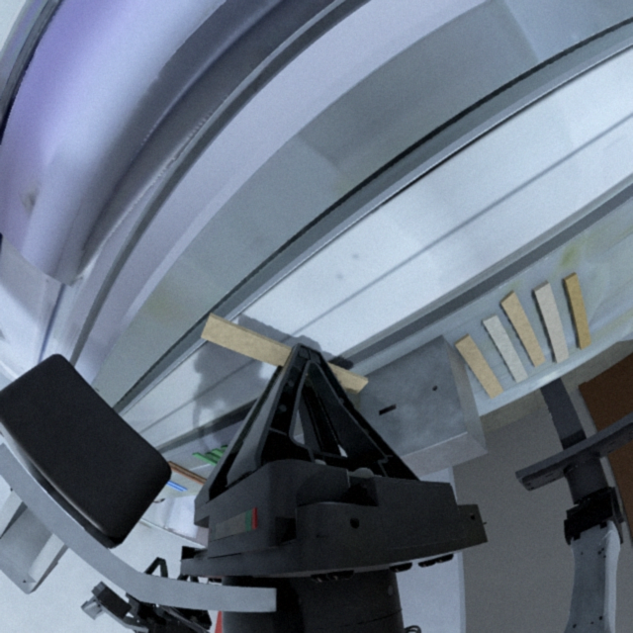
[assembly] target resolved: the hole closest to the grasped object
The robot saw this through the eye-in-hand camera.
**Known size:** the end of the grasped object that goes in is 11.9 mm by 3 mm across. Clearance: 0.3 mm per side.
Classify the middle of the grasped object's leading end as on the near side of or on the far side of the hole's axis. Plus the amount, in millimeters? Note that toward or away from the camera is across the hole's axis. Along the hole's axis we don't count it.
Near side, 8.0 mm

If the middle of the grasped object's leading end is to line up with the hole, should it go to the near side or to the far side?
Far side

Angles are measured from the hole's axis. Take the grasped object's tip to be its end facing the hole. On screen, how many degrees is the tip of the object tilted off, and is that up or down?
15°, up

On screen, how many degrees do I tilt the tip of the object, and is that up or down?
15°, down

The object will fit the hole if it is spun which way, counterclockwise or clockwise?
clockwise

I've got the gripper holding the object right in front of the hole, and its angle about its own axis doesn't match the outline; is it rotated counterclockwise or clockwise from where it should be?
It's rotated 10° counterclockwise from where it should be.

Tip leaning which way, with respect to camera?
Toward the camera.

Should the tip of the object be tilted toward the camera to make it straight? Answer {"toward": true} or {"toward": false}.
{"toward": false}

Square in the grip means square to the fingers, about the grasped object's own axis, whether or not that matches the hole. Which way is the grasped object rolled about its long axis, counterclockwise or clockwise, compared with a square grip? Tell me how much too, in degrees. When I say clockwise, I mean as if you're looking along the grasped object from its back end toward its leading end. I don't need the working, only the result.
Counterclockwise, 5 degrees

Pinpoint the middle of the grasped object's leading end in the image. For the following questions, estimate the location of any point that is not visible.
(362, 386)

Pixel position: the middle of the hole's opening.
(387, 409)

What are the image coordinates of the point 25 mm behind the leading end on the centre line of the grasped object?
(325, 373)

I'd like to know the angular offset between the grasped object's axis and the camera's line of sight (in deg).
53 degrees

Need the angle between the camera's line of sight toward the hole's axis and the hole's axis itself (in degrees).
44 degrees

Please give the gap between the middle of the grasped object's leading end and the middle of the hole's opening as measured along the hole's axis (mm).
35.4 mm

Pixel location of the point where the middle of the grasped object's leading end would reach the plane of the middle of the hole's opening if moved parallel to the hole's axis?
(396, 412)
